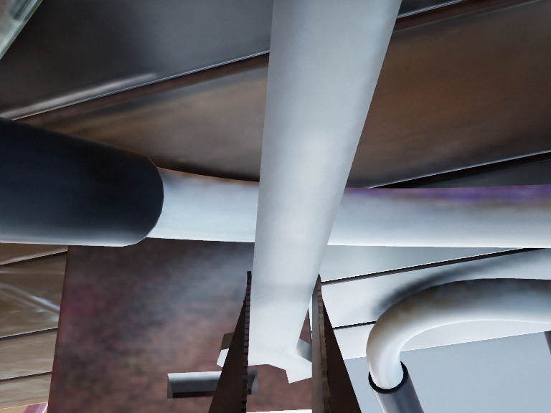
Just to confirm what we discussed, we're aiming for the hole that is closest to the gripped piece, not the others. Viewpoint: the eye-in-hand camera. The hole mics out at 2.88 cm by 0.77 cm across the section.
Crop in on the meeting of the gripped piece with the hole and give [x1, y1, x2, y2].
[90, 113, 390, 413]
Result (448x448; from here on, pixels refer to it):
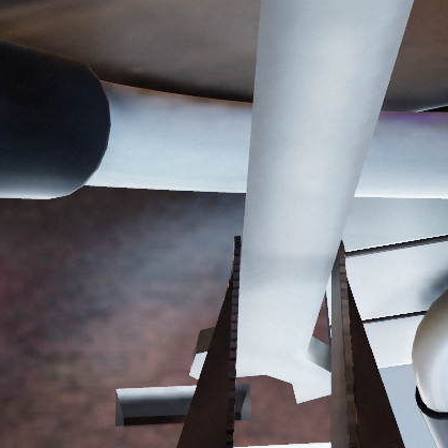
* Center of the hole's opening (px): [183, 404]
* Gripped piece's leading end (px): [261, 387]
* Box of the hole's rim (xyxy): [115, 383, 251, 426]
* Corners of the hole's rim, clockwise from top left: [116, 389], [249, 383], [251, 419], [115, 426]
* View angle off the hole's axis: 12 deg
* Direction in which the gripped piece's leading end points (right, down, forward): [-0.08, 0.54, 0.83]
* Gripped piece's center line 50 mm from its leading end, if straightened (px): [295, 293]
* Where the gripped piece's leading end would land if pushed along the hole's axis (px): [247, 424]
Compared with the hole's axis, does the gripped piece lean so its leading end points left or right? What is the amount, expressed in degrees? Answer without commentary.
Right, 1 deg
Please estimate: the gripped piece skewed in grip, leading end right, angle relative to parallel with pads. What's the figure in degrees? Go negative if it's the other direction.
0
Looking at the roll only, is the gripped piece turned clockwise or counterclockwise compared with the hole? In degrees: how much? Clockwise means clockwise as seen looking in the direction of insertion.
Clockwise, 11 deg
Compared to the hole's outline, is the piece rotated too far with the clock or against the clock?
with
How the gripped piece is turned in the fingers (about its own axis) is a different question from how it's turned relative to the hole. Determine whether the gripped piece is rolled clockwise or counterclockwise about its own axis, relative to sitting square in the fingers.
Clockwise
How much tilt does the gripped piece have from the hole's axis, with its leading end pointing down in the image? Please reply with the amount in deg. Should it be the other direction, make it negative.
3
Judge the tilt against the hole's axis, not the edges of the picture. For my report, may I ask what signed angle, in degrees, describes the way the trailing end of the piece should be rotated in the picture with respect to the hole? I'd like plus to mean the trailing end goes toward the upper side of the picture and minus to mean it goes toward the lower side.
-3°
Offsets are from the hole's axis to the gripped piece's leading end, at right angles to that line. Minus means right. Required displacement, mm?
14 mm
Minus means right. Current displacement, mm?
-14 mm
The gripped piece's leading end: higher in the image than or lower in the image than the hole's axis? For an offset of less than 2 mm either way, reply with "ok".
Lower
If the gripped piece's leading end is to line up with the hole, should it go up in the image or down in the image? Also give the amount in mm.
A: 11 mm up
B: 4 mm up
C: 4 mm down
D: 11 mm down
B
